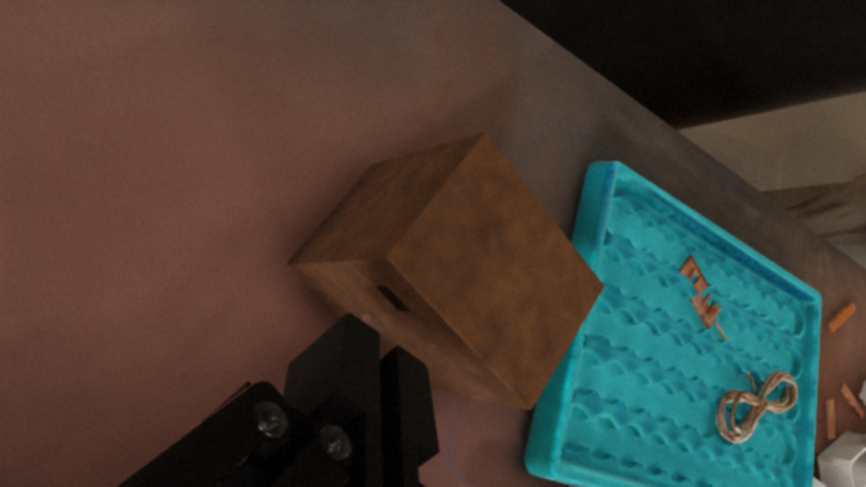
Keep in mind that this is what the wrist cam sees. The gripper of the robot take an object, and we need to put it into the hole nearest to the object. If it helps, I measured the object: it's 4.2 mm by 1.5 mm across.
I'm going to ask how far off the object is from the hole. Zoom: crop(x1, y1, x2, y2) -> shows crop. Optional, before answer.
crop(310, 230, 450, 370)
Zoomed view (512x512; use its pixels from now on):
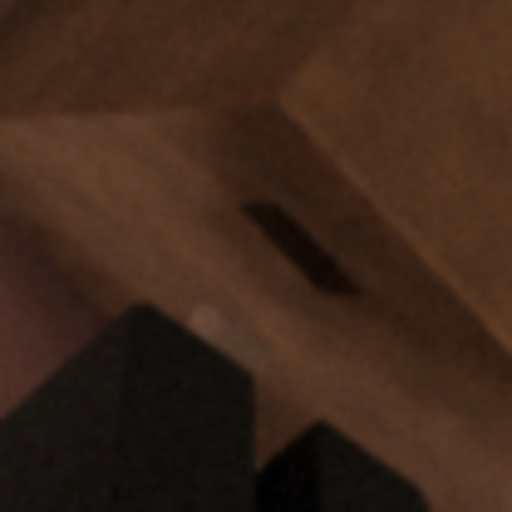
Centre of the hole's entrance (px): (300, 249)
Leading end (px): (236, 326)
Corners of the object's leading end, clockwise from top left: (197, 304), (208, 301), (276, 347), (264, 350)
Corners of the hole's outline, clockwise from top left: (234, 203), (278, 203), (367, 296), (321, 293)
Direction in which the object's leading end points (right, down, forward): [0.44, -0.80, 0.41]
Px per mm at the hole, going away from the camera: 6.5
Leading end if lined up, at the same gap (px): (229, 343)
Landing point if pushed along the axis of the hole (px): (309, 230)
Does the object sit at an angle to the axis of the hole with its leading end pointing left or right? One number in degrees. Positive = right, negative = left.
-8
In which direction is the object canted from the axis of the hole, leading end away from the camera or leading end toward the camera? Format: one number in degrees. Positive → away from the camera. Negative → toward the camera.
-1
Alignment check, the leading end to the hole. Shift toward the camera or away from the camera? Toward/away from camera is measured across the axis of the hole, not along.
Away
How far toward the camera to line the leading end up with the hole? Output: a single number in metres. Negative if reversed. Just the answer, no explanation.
-0.0031
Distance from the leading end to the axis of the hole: 0.0031 m
